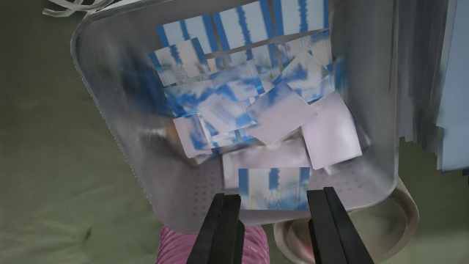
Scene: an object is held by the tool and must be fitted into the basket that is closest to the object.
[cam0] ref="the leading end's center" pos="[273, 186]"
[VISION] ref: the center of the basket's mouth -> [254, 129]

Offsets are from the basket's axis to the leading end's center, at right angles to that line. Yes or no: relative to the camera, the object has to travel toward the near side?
Yes
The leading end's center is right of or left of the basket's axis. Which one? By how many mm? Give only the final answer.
6 mm right
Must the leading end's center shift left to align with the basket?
yes
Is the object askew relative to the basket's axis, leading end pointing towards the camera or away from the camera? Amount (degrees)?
10° away
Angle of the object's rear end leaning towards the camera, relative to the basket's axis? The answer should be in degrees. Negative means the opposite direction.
10
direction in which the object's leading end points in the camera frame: [0.02, -0.43, 0.90]
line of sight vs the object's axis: 34°
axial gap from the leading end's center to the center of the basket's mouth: 21 mm
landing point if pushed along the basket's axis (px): [269, 157]
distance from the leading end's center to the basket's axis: 19 mm
